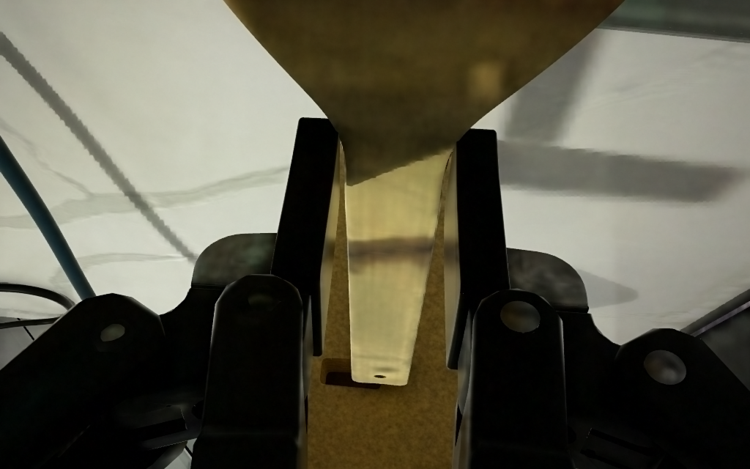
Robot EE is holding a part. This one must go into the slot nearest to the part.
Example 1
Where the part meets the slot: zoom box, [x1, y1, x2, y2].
[280, 259, 490, 469]
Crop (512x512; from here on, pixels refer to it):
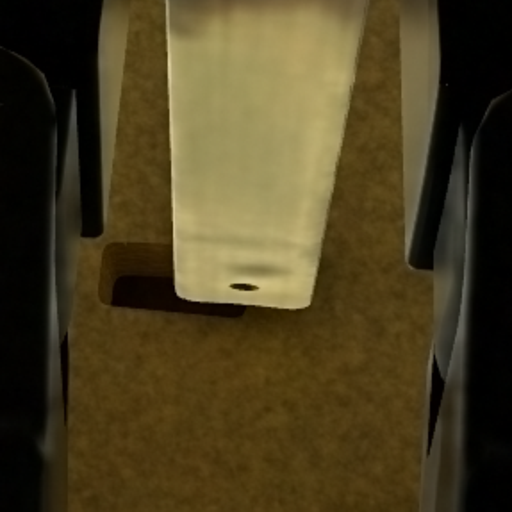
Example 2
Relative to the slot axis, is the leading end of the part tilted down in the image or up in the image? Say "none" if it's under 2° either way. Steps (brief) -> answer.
Leading end at [244, 282]
50 mm back along its center line: [251, 200]
If it were straight, that would be at [248, 227]
The difference has a component of 26.9 px up in the image
At about 6.99 px/mm, that's 26.9 / 6.99 = 3.8 mm
Its tail end leans asin(3.8 / 50) = 4° that way, so its leading end points down in the image
So: Down
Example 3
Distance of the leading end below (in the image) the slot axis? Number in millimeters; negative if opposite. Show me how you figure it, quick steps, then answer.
Leading end at [244, 282], slot at [174, 278]
Gap along the axis ≈ 2.6 mm
Pushed straight in, it lands at [243, 284]
Its miss has a component of 6.7 px down in the image
Scale that way ≈ 5.99 px/mm
Offset = 6.7 / 5.99 = 1.1 mm
So: 1.1
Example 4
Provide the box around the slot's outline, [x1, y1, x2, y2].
[98, 241, 249, 317]
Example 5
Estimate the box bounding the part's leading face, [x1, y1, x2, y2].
[185, 256, 302, 310]
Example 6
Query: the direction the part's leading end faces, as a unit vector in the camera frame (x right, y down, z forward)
[-0.01, 0.40, 0.92]
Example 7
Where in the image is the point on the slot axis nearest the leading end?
[174, 275]
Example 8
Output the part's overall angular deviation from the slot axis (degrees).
4
